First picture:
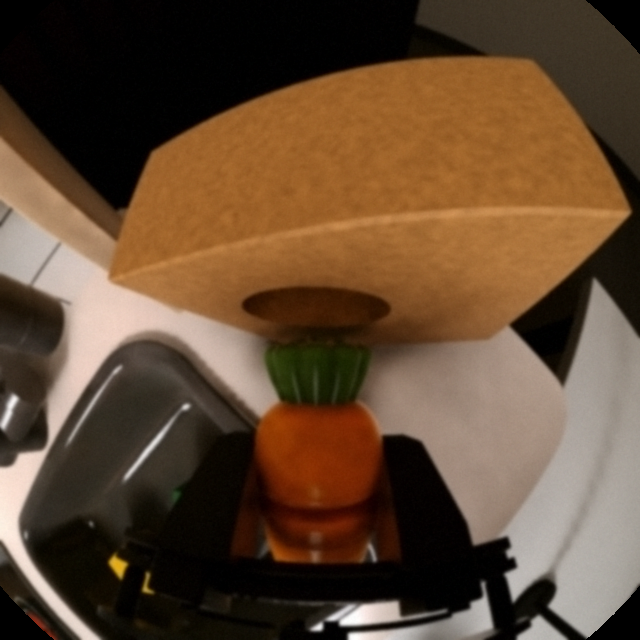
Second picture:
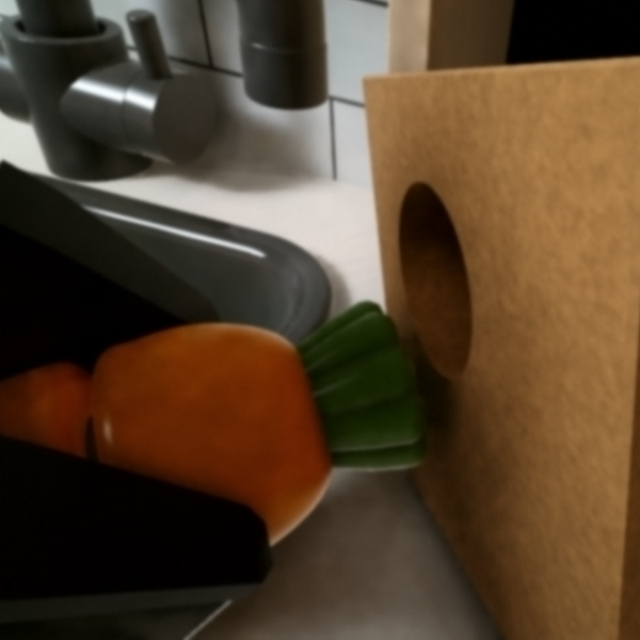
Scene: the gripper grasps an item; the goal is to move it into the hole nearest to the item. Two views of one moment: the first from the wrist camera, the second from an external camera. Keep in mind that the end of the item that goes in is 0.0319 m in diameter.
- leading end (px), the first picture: (317, 336)
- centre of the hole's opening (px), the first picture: (316, 311)
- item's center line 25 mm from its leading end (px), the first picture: (318, 422)
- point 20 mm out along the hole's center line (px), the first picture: (313, 403)
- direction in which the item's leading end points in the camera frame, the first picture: [-0.01, -0.99, 0.16]
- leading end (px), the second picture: (414, 374)
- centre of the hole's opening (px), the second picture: (430, 282)
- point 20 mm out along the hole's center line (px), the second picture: (303, 305)
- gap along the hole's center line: 2.0 mm
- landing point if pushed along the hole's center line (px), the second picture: (424, 372)
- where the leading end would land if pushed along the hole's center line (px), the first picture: (318, 330)
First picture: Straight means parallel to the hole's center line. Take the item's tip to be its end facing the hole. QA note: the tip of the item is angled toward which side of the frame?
Left
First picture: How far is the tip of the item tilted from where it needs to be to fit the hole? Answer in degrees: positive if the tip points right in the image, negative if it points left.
-2°
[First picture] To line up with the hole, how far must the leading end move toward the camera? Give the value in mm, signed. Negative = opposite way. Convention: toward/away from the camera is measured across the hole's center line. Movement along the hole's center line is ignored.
+21.0
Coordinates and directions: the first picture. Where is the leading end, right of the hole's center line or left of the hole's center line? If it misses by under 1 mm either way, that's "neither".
neither
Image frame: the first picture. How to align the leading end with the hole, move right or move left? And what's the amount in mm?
0.6 mm left
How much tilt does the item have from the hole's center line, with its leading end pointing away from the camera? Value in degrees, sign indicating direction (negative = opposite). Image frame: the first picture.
-4
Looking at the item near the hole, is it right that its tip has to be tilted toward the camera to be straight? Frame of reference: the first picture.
No
